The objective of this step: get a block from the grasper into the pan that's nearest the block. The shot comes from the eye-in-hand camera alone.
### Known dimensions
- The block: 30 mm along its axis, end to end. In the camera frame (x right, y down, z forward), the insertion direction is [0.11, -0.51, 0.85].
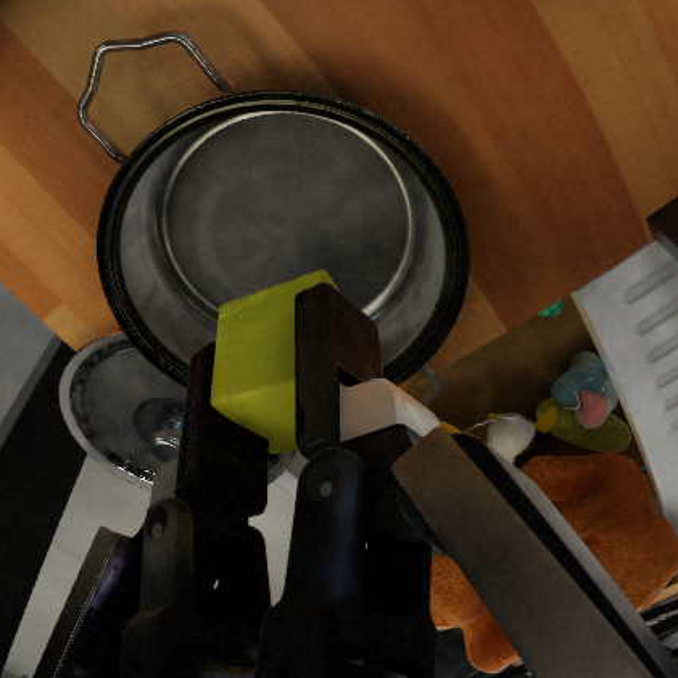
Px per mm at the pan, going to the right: 3.8
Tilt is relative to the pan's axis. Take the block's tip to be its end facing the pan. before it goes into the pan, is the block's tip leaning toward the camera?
yes
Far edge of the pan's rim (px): [266, 410]
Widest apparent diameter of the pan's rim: 361 px
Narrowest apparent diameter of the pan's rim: 312 px
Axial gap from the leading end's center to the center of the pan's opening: 7.5 mm
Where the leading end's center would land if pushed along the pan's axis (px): [297, 302]
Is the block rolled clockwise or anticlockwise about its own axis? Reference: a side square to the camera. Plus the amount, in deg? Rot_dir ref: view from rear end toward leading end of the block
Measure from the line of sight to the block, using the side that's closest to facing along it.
26° anticlockwise
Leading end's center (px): [296, 319]
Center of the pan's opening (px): [279, 281]
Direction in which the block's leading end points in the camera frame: [0.04, -0.71, 0.70]
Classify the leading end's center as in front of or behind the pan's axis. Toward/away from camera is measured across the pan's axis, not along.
Behind
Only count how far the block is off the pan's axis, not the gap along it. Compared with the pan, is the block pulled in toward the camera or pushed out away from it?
Pushed out
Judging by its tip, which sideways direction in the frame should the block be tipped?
Right
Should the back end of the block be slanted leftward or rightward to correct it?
It should be slanted leftward.
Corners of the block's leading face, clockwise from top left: [217, 302], [324, 264], [369, 333], [272, 362]
